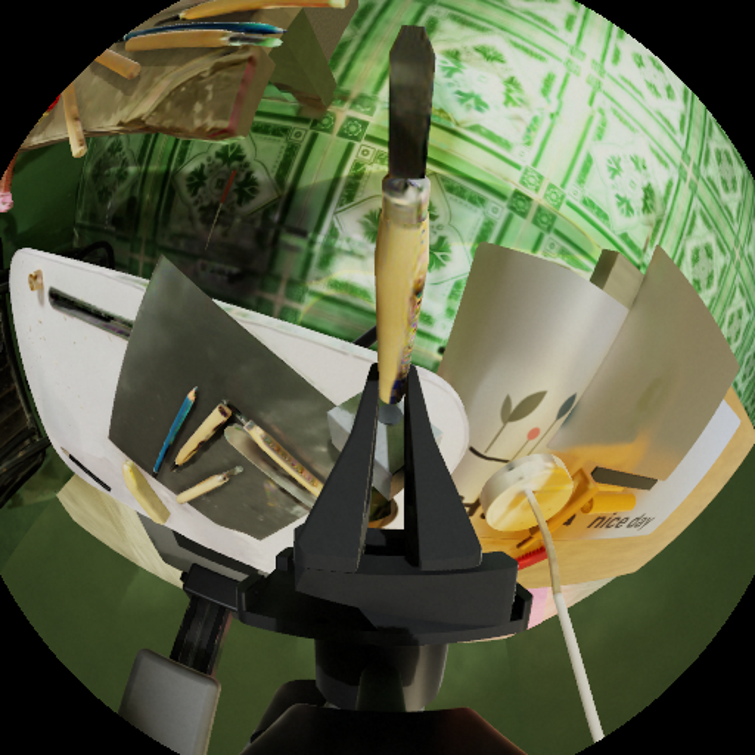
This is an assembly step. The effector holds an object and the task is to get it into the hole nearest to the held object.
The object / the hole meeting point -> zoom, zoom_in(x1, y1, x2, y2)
zoom_in(320, 290, 480, 450)
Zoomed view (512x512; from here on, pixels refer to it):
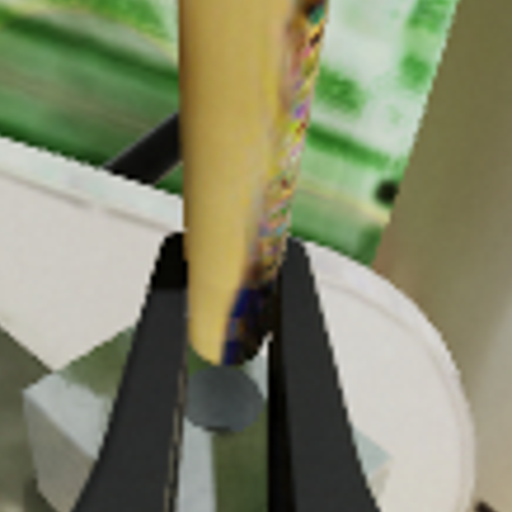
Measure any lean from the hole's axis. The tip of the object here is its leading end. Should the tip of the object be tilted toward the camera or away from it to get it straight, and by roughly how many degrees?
Toward the camera, 24°
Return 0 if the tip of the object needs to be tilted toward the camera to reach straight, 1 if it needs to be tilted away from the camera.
0
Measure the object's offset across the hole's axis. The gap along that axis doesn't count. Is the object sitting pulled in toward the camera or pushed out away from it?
Pushed out away from the camera, 2.7 mm.
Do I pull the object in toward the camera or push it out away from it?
Pull it in toward the camera, 2.7 mm.
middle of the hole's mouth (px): (220, 399)
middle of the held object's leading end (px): (227, 330)
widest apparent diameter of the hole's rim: 86 px
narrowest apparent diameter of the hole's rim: 66 px
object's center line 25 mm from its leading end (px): (233, 263)
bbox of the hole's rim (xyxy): [177, 366, 263, 433]
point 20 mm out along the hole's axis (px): (227, 312)
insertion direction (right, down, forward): [-0.02, 0.73, 0.68]
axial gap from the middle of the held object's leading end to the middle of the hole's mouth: 13.4 mm
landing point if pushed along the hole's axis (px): (223, 386)
